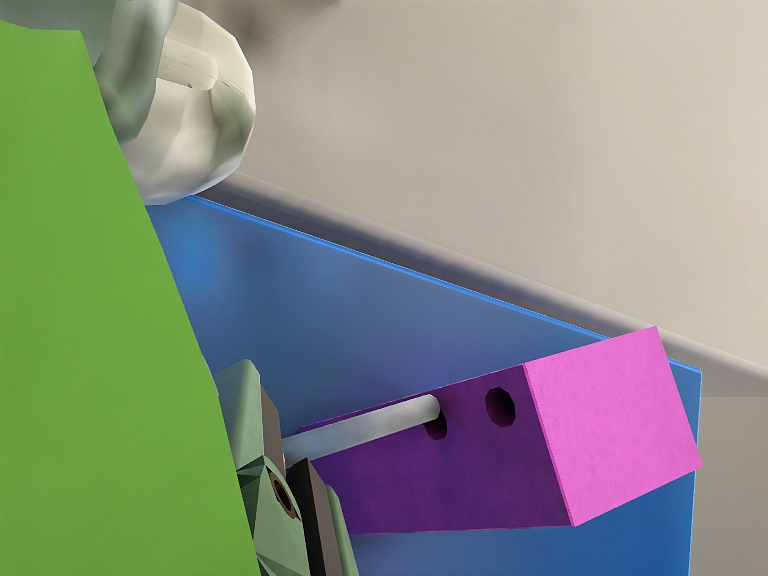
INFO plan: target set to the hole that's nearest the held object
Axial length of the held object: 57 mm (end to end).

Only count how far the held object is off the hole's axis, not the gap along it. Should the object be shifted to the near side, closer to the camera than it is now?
No

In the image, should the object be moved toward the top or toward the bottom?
Bottom

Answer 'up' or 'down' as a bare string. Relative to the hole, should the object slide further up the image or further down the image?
down

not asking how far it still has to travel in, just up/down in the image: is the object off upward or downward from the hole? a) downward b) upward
b
